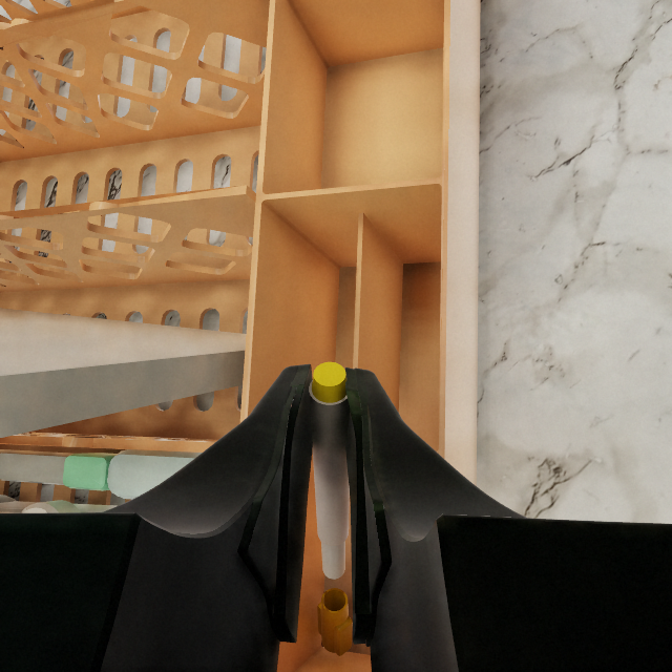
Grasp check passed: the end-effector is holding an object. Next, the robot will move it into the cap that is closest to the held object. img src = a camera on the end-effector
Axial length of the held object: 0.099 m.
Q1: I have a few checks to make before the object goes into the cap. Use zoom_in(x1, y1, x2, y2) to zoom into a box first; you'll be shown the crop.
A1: zoom_in(220, 470, 420, 670)
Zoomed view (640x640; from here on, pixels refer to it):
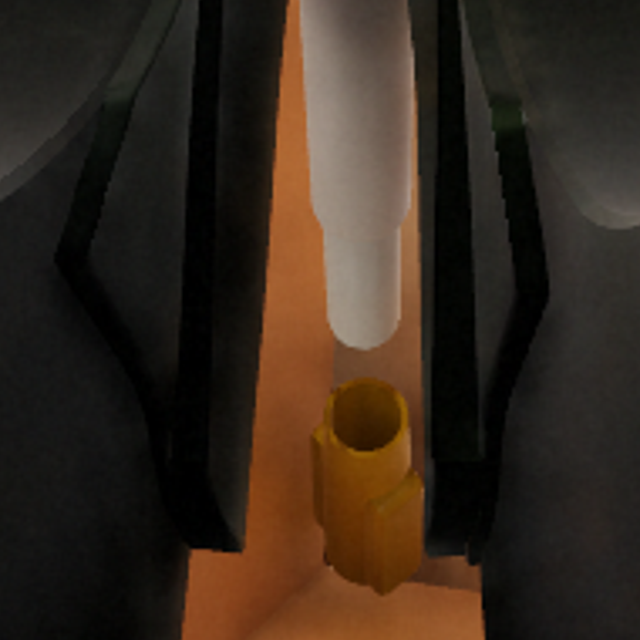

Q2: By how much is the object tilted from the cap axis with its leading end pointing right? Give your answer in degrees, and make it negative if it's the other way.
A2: 0

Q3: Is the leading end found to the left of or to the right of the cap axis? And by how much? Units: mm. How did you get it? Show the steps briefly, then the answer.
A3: Leading end at (363, 313), cap at (365, 416)
Gap along the axis ≈ 25.4 mm
Pushed straight in, it lands at (364, 444)
Its miss has a component of 1.3 px left
Scale that way ≈ 8.79 px/mm
Offset = 1.3 / 8.79 = 0.1 mm
Answer: 0.1 mm left

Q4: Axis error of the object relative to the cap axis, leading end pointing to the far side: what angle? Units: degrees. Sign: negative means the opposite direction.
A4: 9

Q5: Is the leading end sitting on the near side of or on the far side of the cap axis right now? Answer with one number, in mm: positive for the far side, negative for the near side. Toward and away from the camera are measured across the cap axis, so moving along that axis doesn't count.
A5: -3.3

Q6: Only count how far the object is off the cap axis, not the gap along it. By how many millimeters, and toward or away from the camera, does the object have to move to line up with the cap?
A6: 3.3 mm away from the camera.
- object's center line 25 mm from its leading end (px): (361, 200)
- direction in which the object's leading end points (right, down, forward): [0.01, 0.71, 0.71]
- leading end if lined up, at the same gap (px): (365, 285)
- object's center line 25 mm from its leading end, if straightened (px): (363, 164)
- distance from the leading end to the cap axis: 3.3 mm
